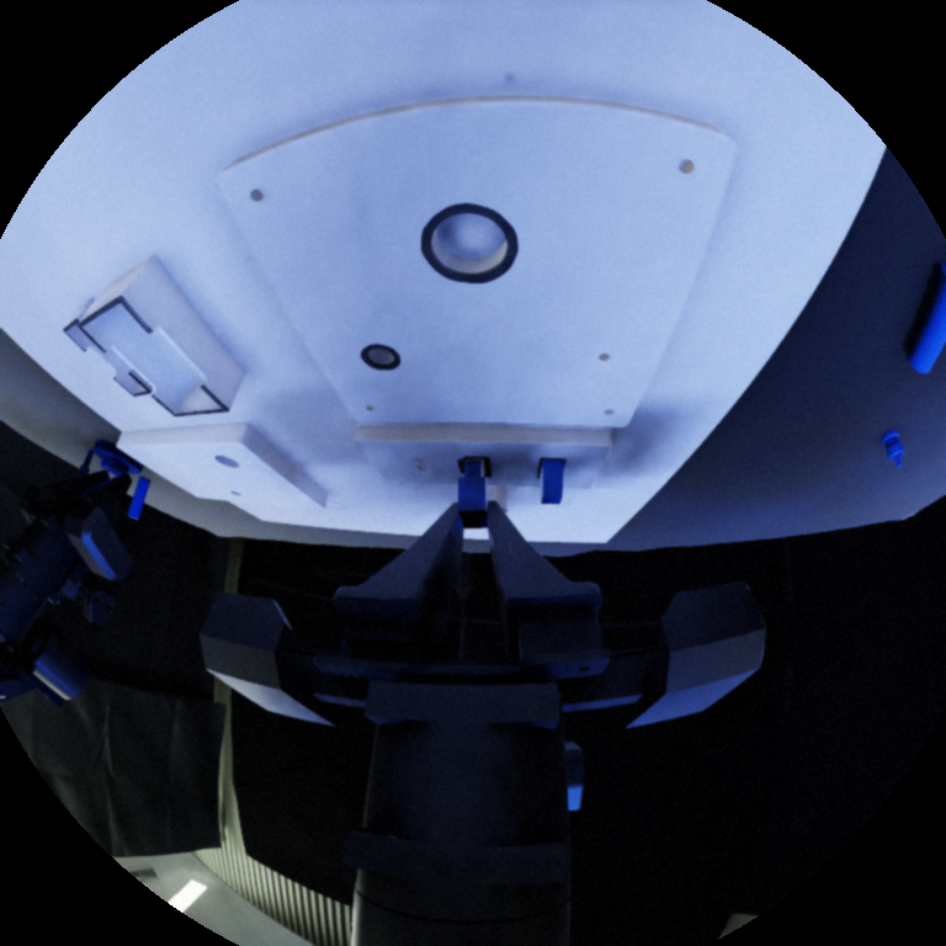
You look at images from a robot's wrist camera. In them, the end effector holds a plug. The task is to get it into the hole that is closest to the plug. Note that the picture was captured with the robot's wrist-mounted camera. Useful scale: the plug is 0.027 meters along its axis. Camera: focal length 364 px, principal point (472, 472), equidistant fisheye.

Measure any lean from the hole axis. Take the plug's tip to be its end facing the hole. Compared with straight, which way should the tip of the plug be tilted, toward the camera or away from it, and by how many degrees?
Toward the camera, 7°
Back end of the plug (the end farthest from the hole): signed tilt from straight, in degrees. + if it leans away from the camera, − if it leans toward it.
-7°
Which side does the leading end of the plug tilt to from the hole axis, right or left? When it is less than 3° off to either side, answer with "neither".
Left
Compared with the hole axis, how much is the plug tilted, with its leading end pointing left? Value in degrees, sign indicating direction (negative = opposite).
4
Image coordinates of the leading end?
(474, 469)
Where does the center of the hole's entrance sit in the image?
(475, 467)
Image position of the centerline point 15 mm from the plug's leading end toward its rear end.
(474, 496)
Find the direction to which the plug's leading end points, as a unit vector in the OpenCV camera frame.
[0.00, -0.86, 0.51]
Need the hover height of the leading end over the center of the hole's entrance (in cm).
0.20
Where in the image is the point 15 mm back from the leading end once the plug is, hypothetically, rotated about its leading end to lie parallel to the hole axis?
(472, 498)
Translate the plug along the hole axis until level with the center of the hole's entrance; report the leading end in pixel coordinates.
(474, 465)
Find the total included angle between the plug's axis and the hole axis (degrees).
8
